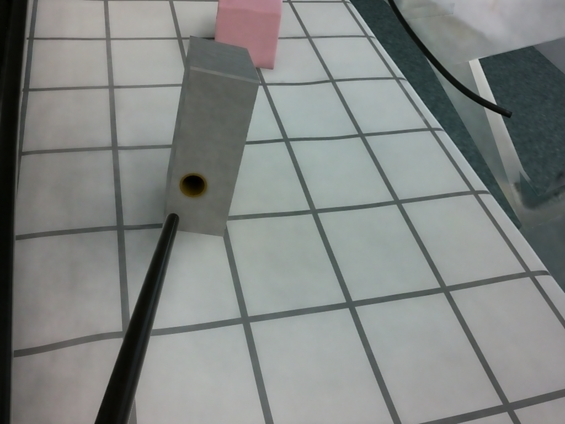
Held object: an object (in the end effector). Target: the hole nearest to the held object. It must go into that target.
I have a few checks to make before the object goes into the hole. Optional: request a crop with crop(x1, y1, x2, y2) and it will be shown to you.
crop(120, 150, 250, 280)
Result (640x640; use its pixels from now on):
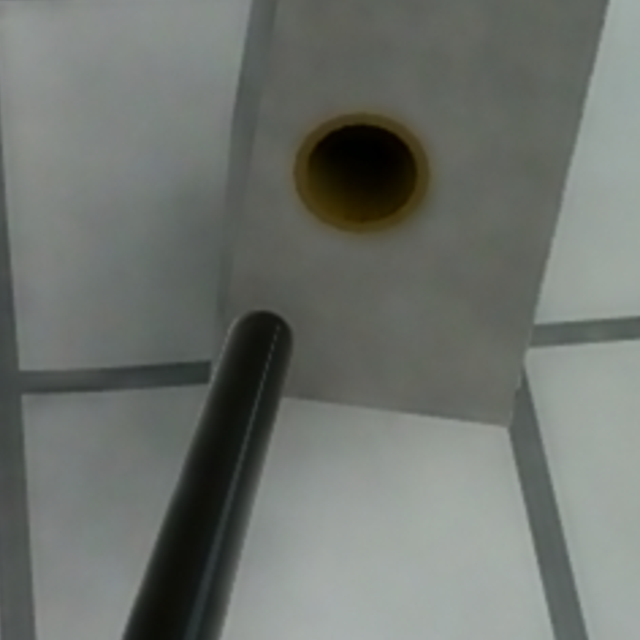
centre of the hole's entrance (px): (361, 173)
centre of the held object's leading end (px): (263, 332)
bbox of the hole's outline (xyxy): [305, 123, 418, 223]
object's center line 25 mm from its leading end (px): (194, 563)
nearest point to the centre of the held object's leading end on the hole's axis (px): (362, 217)
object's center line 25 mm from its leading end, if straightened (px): (251, 569)
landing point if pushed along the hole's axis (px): (266, 286)

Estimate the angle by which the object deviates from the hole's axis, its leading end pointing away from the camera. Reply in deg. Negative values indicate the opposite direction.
1

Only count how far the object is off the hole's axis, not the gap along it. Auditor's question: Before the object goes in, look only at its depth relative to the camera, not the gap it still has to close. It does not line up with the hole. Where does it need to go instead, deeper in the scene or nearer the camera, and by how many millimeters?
Nearer the camera, 8.2 mm

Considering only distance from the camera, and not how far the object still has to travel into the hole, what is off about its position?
It is too far from the camera

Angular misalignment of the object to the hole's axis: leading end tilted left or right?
right
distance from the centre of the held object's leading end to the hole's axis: 10.0 mm
